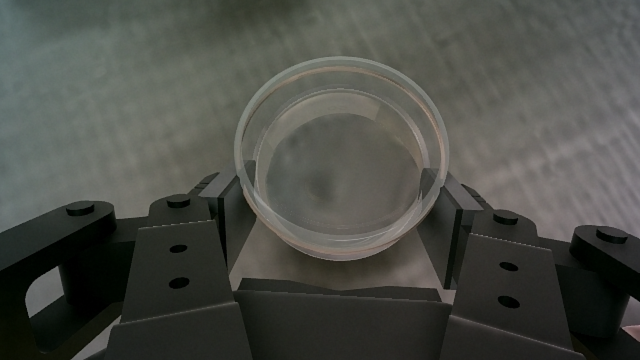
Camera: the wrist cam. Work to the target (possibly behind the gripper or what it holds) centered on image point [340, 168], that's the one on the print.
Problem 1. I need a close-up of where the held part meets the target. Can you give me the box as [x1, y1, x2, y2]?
[160, 0, 500, 340]
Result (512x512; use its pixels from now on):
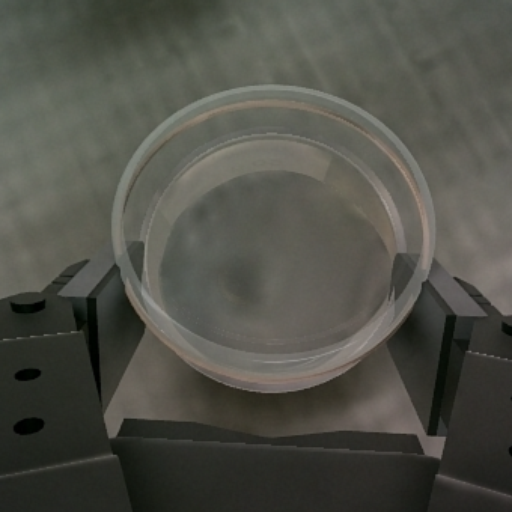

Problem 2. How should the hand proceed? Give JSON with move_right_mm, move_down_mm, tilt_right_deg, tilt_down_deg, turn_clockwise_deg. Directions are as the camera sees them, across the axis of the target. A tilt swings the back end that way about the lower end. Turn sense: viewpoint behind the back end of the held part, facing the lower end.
{"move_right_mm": 0.1, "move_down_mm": 3.8, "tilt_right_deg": -1, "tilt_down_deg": 15, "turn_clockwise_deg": 0}

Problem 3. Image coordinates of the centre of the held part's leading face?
(271, 227)

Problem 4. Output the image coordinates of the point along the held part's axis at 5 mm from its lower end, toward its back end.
(272, 215)

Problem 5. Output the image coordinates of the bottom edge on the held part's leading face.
(274, 383)

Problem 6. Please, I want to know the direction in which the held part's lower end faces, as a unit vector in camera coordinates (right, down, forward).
[0.02, 0.40, 0.92]

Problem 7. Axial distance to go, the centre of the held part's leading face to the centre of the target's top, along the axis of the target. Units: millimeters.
Unclear from nearly end-on: probably 3 to 17 mm. A side view would help.

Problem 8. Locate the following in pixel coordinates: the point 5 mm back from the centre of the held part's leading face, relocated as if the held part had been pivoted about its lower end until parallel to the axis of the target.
(272, 222)

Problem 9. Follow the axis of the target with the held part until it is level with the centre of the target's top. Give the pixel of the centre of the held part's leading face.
(270, 237)

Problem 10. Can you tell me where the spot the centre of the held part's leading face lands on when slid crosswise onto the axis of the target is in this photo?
(272, 246)
